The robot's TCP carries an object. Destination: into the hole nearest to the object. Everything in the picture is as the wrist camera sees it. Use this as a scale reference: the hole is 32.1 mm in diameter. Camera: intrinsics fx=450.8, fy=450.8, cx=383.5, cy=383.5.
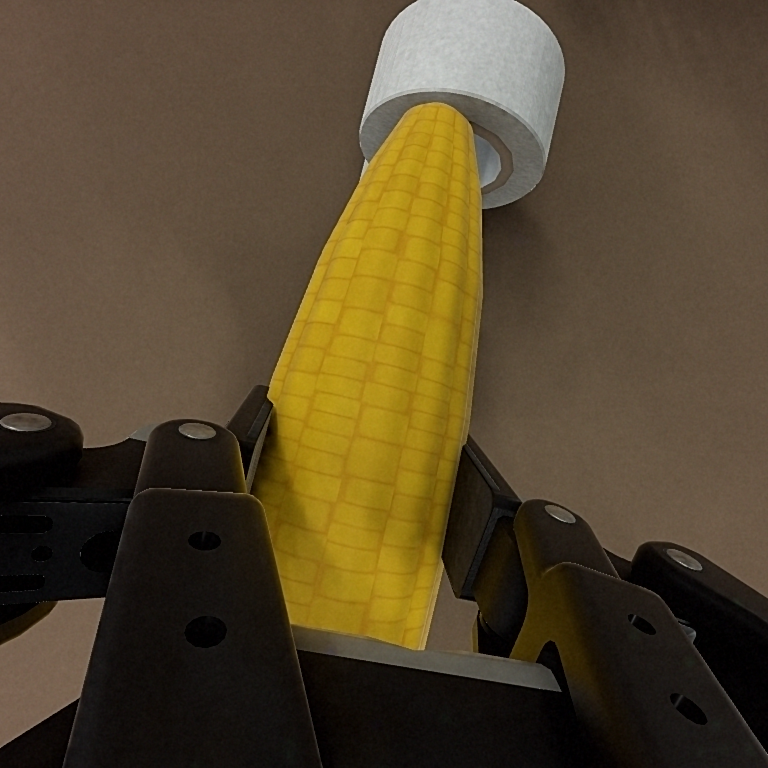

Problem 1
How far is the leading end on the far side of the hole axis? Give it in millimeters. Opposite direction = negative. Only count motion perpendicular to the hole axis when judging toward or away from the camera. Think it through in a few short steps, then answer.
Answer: Leading end at [439, 118], hole at [448, 161]
Gap along the axis ≈ 3.6 mm
Pushed straight in, it lands at [442, 105]
Its miss has a component of 52.6 px to the near side
Scale that way ≈ 2.31 px/mm
Offset = 52.6 / 2.31 = 22.8 mm
Answer: -22.8
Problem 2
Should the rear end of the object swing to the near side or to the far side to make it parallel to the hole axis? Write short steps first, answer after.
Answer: If it were straight, the object would be seen about 54° from end-on
It's seen about 52° from end-on
Its rear end leans 54 - 52 = 2° to the near side, so its leading end points to the far side
Answer: Far side
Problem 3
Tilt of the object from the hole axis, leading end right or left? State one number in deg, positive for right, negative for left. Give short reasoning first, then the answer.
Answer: Leading end at [439, 118]
50 mm back along its center line: [395, 300]
If it were straight, that would be at [395, 302]
The difference has a component of 0.1 px left
At about 4.05 px/mm, that's 0.1 / 4.05 = 0.0 mm
Its rear end leans asin(0.0 / 50) = 0° that way
Answer: 0
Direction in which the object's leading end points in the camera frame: [0.23, -0.97, 0.12]
